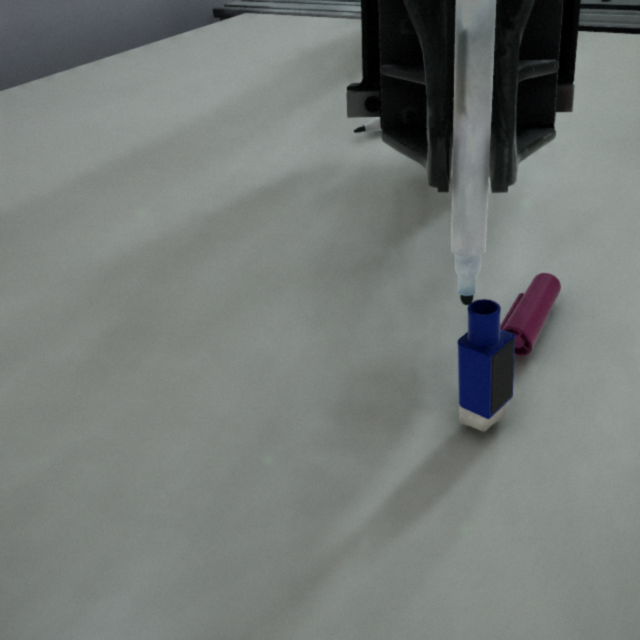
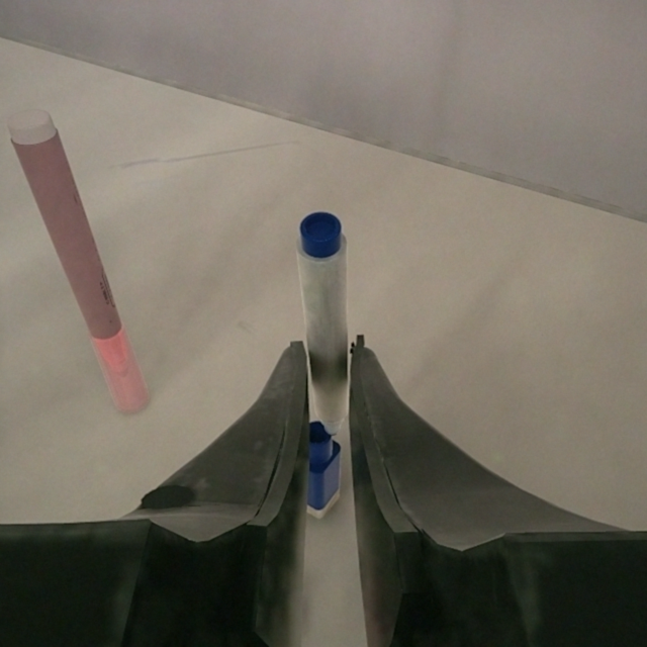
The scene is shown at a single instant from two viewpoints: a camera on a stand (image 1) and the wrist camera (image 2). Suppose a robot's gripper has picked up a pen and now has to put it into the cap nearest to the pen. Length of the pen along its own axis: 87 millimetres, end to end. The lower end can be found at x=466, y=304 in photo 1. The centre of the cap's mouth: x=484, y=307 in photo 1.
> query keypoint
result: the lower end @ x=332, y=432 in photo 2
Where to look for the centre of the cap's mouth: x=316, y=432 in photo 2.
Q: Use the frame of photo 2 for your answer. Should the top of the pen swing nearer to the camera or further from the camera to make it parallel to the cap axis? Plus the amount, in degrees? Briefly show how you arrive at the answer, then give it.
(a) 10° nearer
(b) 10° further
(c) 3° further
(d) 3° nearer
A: Lower end at x=332, y=432
50 mm back along its center line: x=327, y=339
If it were straight, that would be at x=334, y=309
The difference has a component of 26.8 px nearer to the camera
At about 3.02 px/mm, that's 26.8 / 3.02 = 8.9 mm
Its top leans asin(8.9 / 50) = 10° that way, so its lower end points further from the camera
So: b
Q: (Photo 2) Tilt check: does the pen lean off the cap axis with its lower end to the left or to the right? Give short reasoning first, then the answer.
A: Lower end at x=332, y=432
50 mm back along its center line: x=327, y=339
If it were straight, that would be at x=334, y=309
The difference has a component of 7.3 px to the left
At about 4.29 px/mm, that's 7.3 / 4.29 = 1.7 mm
Its top leans asin(1.7 / 50) = 2° that way, so its lower end points to the right
So: right
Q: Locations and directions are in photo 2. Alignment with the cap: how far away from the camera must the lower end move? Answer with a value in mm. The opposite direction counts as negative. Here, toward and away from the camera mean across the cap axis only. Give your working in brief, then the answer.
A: Photo 2: lower end at x=332, y=432, cap at x=316, y=432
Photo 1: lower end at x=466, y=304, cap at x=484, y=307
Let g be the gap along the axis, d the offset away from photo 2's camera, and s the offset to the right in photo 2
s ≈ 4.8 mm
In photo 2 it looks 0.0 mm out along the axis: 0.57 g + 0.82 d - 0.02 s = 0.0
In photo 1 it looks 0.7 mm out along the axis: 0.85 g - 0.53 d - 0.02 s = 0.7
Solving: g = 0.7 mm, d = -0.4 mm
So: 0.4
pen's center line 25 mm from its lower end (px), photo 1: x=469, y=217
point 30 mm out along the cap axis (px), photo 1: x=484, y=208
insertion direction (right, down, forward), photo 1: [0.11, 0.84, 0.54]
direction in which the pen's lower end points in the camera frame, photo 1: [0.05, 0.92, 0.39]
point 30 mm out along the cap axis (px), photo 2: x=315, y=366
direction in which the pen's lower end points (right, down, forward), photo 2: [0.04, 0.57, 0.82]
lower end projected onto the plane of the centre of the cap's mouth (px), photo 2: x=332, y=433
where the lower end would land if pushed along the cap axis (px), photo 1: x=466, y=306
